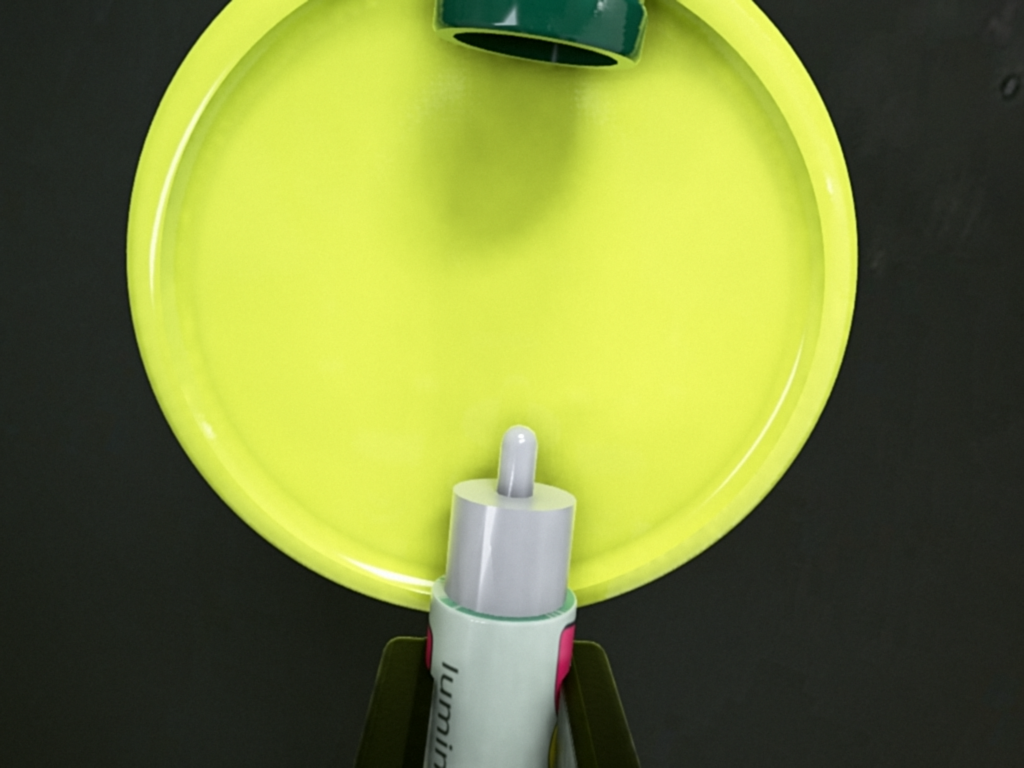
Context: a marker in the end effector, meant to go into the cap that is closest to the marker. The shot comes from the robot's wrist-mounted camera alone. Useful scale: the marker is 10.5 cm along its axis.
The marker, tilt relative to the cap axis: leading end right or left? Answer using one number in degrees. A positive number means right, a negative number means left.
-3.9
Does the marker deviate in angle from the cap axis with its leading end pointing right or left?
Left
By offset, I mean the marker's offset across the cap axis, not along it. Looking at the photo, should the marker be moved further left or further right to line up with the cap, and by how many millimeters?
Further left, 4.2 mm
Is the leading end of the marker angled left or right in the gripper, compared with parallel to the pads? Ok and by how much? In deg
Right, 0.3°
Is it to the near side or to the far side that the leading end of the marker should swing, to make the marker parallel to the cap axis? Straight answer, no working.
Near side
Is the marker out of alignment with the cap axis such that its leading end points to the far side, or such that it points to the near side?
Far side
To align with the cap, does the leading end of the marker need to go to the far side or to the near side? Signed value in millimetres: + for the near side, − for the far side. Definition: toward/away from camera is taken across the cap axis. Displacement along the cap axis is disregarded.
1.8
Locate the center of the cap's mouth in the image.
[535, 50]
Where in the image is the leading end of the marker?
[521, 425]
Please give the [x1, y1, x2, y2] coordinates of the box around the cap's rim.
[453, 32, 618, 66]
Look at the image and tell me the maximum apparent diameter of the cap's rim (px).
167 px
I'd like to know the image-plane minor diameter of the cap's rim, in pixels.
21 px
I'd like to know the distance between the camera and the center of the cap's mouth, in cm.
7.0 cm
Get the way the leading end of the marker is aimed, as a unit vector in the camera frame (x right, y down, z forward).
[0.09, -0.99, -0.09]
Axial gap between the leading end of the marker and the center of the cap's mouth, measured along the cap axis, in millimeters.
36.6 mm
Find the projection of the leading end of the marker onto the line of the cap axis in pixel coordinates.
[481, 425]
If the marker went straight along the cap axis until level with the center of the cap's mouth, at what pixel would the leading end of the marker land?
[581, 60]
